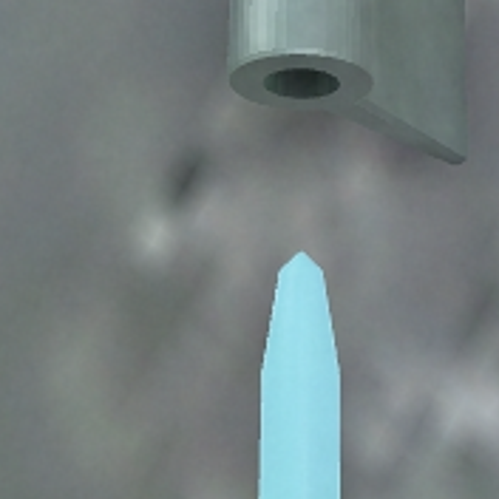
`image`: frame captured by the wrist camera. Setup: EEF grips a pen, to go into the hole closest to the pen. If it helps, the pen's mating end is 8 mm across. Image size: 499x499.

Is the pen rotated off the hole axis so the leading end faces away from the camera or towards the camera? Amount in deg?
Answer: Towards, 5 deg

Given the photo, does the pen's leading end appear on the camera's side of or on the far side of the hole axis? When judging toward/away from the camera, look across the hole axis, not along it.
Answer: Camera's side

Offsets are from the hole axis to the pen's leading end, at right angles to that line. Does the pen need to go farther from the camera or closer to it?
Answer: Farther from the camera, by 4 mm.
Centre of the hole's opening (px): [301, 84]
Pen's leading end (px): [301, 250]
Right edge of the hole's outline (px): [340, 84]
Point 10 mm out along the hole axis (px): [300, 169]
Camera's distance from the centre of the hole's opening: 10.4 cm
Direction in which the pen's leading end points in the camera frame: [0.01, -1.00, 0.07]
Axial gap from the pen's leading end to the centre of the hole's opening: 20 mm
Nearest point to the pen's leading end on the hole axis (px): [299, 257]
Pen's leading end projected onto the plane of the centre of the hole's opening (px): [303, 71]
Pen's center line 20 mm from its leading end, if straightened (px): [298, 443]
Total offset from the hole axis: 4 mm
